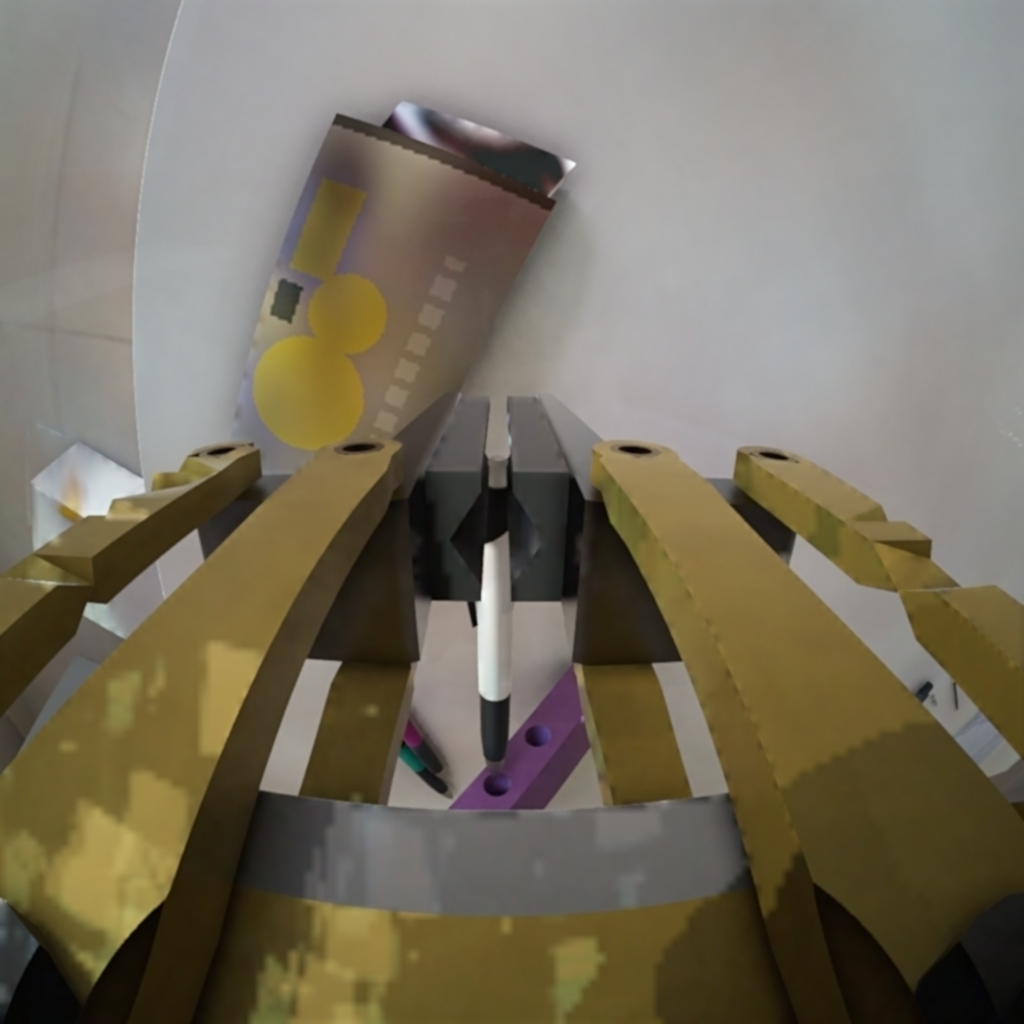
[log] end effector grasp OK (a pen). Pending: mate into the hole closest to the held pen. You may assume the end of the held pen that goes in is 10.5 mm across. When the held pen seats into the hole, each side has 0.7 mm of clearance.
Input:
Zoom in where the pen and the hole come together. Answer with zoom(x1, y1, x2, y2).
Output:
zoom(440, 720, 540, 820)
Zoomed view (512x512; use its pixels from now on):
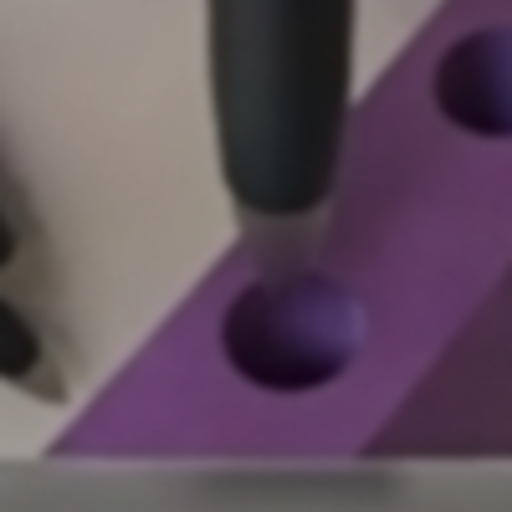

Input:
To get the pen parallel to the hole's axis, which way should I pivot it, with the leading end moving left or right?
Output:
Right

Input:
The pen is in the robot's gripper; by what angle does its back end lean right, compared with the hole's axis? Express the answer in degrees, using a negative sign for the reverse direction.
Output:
8

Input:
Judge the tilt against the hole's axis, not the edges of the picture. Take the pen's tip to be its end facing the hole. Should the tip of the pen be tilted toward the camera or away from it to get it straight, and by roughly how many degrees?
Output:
Away from the camera, 5°
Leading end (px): (279, 292)
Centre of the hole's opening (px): (291, 330)
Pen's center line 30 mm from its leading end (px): (281, 70)
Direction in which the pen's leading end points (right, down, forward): [-0.03, 0.89, 0.45]
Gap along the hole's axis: 7.0 mm
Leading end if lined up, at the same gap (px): (281, 293)
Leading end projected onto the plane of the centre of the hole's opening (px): (289, 329)
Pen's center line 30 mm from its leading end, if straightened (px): (231, 108)
